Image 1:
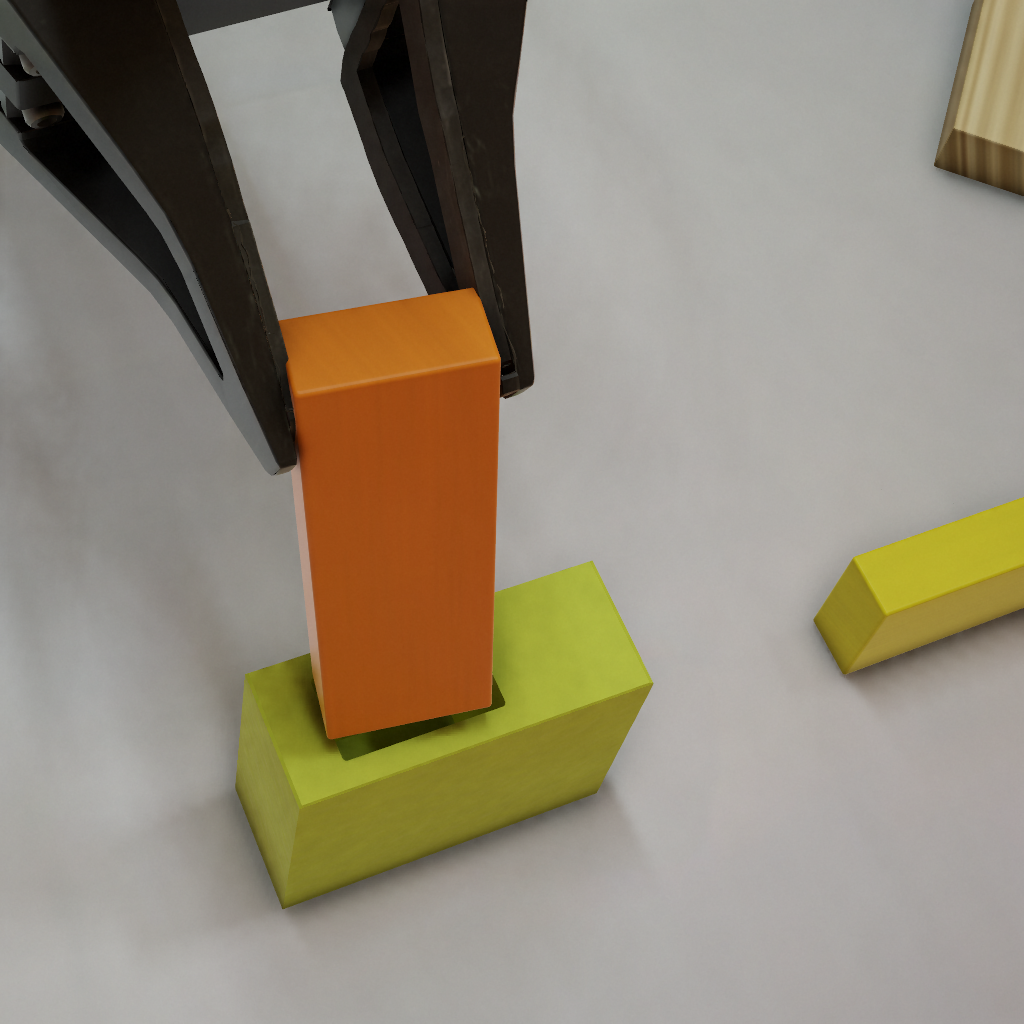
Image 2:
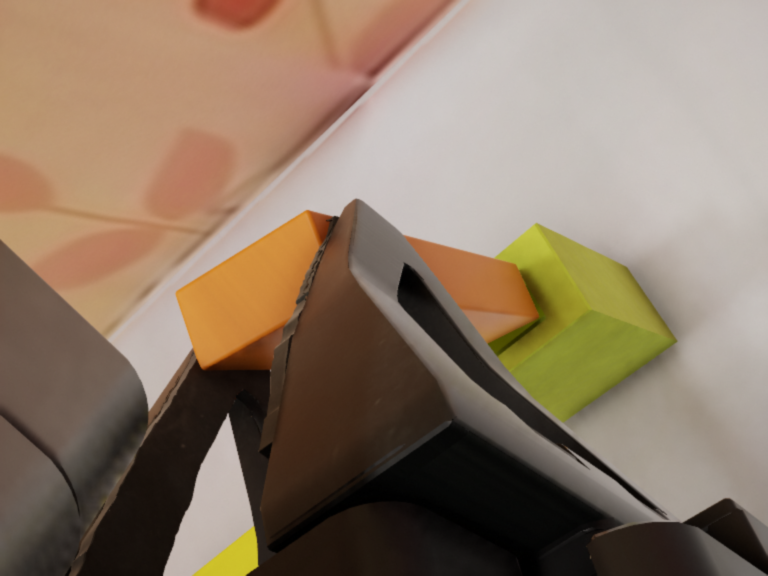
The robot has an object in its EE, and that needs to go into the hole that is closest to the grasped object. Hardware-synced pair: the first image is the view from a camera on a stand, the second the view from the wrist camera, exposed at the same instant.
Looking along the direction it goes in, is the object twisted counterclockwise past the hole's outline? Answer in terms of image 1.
No.
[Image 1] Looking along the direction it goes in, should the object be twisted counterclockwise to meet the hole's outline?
Yes.
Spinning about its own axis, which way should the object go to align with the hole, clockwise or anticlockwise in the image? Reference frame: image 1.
It should go anticlockwise.
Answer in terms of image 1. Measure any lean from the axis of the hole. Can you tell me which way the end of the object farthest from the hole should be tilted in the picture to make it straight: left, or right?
Right
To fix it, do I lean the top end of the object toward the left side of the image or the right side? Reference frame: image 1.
Right side
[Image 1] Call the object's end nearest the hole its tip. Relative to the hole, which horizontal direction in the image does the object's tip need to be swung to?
Left
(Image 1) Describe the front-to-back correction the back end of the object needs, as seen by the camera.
Leaning toward the camera
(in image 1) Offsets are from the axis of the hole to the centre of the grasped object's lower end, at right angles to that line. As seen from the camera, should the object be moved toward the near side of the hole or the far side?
far
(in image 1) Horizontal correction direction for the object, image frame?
right
